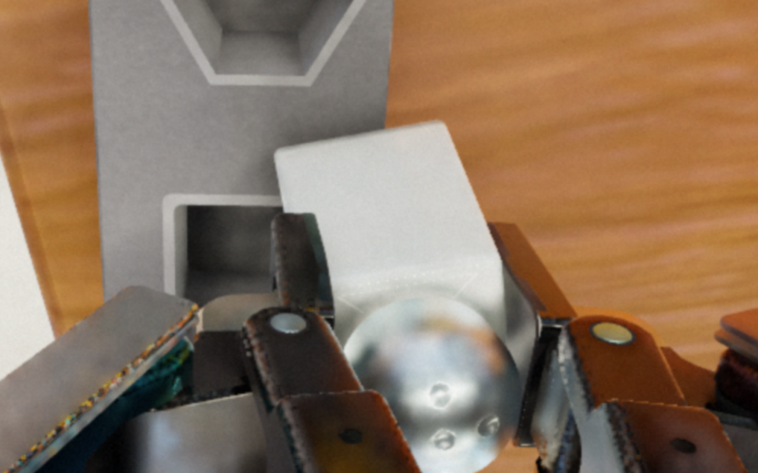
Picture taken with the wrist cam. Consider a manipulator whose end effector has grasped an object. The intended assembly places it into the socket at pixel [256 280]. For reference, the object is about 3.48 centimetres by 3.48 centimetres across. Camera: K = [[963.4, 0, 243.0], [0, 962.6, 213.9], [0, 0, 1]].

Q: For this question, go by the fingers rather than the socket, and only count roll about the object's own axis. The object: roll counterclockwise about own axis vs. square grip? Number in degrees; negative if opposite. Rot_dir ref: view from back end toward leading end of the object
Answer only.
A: 13
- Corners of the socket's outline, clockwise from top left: [173, 204], [341, 207], [333, 351], [176, 348]
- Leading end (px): [369, 210]
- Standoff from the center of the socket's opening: 2 mm
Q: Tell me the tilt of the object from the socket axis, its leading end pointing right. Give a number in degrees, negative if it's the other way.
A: -1
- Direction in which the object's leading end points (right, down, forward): [-0.01, -0.39, 0.92]
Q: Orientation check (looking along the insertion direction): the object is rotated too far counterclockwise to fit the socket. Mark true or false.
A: True
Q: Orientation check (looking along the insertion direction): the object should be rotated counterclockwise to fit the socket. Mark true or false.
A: False
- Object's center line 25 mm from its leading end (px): [386, 262]
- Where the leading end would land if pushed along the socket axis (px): [368, 205]
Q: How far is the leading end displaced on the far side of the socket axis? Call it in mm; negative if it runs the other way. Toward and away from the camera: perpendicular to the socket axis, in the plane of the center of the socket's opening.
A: -14
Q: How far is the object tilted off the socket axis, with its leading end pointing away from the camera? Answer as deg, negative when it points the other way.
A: 1
